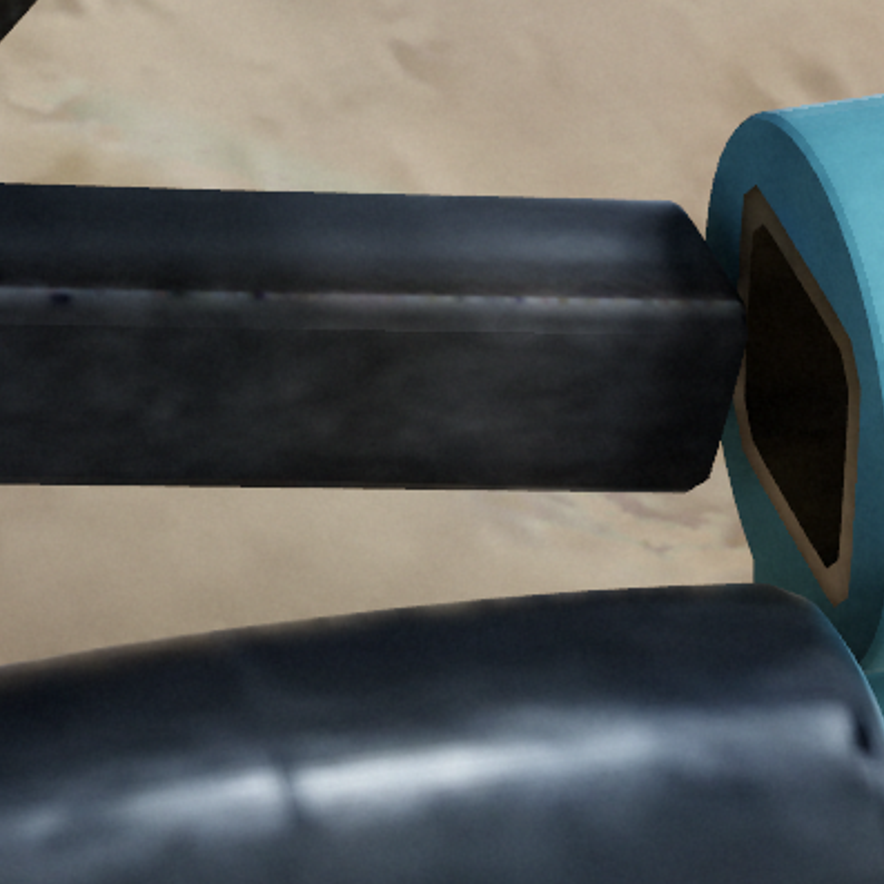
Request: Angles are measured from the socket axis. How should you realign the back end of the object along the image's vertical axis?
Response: Tilt it down

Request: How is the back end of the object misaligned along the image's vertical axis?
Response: Tilted up

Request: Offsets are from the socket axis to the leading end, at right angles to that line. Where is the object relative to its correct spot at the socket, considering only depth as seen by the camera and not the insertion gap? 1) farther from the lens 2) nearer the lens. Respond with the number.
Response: 1

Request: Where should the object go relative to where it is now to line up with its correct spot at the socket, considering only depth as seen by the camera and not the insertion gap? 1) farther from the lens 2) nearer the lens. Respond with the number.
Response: 2

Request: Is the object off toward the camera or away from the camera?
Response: away from the camera

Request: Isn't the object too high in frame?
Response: Yes

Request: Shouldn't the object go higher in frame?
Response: No

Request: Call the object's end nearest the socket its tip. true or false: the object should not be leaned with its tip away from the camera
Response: true

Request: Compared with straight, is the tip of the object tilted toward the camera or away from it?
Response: The tip is tilted 7° away from the camera.
